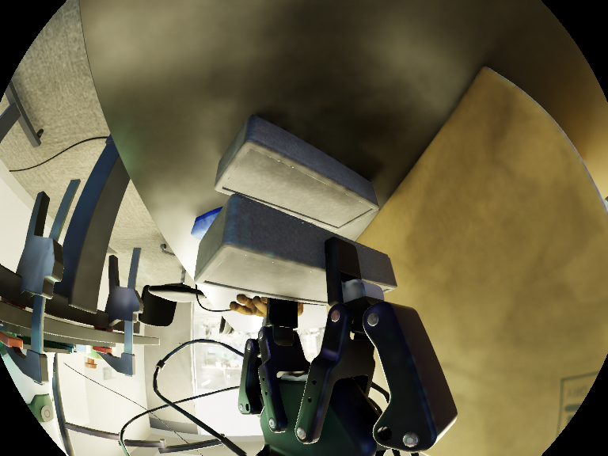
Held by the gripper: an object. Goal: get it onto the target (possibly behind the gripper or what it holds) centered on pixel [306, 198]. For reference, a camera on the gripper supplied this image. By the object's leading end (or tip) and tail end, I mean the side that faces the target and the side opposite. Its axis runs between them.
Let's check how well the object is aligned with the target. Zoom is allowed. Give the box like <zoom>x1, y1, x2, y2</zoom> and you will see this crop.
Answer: <zoom>150, 110, 440, 400</zoom>
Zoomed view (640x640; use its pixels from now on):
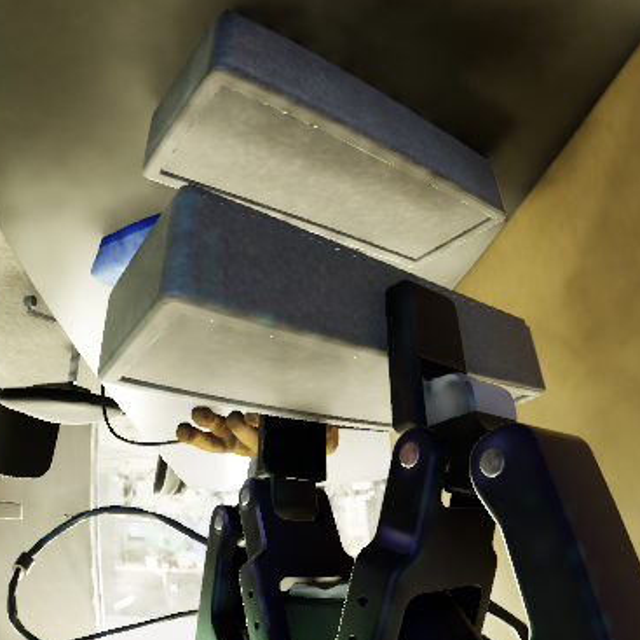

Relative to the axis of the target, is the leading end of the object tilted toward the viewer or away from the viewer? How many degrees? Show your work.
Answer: If it were straight, the object would be seen about 68° from end-on
It's seen about 62° from end-on
Its tail end leans 68 - 62 = 6° toward the viewer, so its leading end points away from the viewer
Answer: 6° away

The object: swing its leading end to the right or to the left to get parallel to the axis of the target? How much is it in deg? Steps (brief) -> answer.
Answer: Leading end at [345, 307]
20 mm back along its center line: [351, 369]
If it were straight, that would be at [351, 372]
The difference has a component of 0.4 px to the right
At about 3.56 px/mm, that's 0.4 / 3.56 = 0.1 mm
Its tail end leans asin(0.1 / 20) = 0° that way
Answer: 0°

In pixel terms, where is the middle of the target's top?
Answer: [345, 195]

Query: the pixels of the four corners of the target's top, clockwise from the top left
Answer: [214, 62], [512, 216], [415, 270], [136, 176]

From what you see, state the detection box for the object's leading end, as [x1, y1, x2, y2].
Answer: [111, 176, 527, 369]

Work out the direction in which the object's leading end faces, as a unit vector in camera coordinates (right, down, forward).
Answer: [-0.08, -0.83, 0.55]

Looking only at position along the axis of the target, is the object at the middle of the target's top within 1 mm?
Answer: No

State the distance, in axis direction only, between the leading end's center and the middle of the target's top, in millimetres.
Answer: 39.9

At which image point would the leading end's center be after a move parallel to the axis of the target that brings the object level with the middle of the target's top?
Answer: [334, 196]
